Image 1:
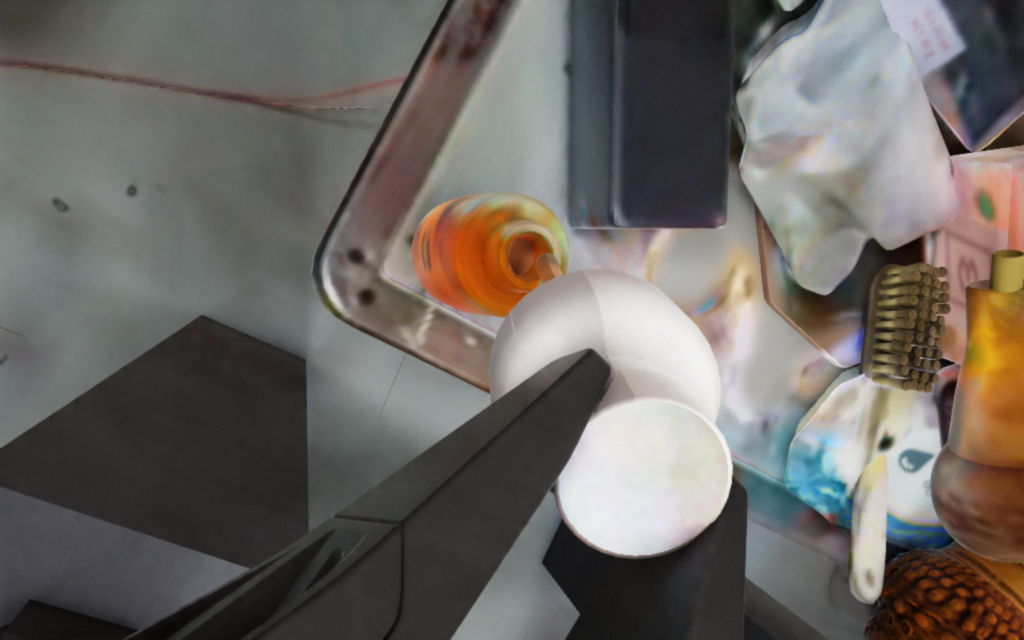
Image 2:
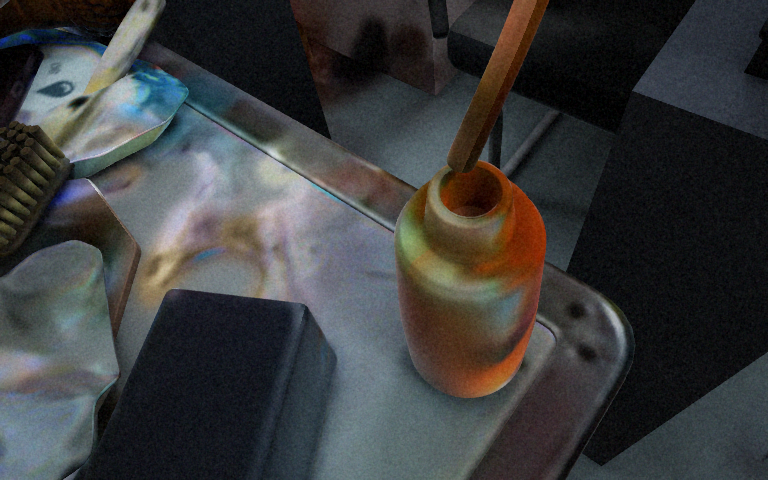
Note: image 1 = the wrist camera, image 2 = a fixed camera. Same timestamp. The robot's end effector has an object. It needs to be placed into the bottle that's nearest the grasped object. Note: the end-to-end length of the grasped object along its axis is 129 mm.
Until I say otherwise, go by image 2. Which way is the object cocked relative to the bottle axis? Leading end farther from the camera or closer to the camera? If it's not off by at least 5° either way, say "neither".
closer
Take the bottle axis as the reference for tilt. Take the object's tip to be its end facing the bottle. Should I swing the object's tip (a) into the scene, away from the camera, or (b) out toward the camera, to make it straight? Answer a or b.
a
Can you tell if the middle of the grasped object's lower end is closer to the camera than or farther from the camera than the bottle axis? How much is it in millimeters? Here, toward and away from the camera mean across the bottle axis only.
farther, 2 mm
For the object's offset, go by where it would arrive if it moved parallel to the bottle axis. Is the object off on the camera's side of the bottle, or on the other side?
the other side
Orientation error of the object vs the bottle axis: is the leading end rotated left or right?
left
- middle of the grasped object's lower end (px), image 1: (546, 263)
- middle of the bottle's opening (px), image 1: (531, 256)
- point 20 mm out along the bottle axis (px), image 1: (553, 257)
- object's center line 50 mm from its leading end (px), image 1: (566, 305)
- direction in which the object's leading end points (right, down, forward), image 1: [-0.05, -0.27, 0.96]
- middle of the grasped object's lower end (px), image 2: (459, 164)
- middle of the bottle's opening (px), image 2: (469, 190)
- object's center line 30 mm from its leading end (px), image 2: (500, 47)
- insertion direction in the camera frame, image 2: [0.12, 0.52, 0.85]
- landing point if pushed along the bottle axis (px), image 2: (459, 183)
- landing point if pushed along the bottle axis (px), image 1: (539, 263)
